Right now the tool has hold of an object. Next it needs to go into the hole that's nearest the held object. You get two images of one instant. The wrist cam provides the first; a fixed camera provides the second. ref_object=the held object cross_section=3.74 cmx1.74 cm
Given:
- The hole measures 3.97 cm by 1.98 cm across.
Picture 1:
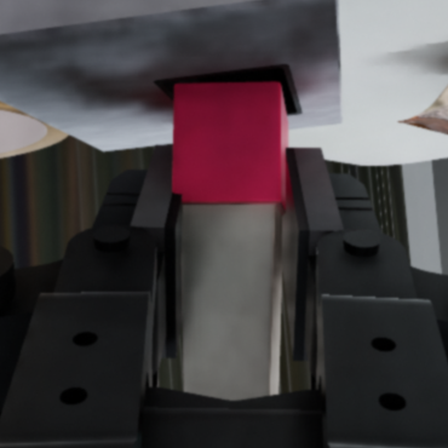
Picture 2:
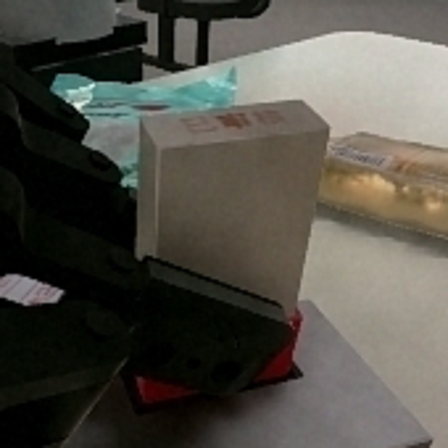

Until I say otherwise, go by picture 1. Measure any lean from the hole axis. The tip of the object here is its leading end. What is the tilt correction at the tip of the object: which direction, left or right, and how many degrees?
Left, 6°
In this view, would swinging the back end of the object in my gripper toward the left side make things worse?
Yes
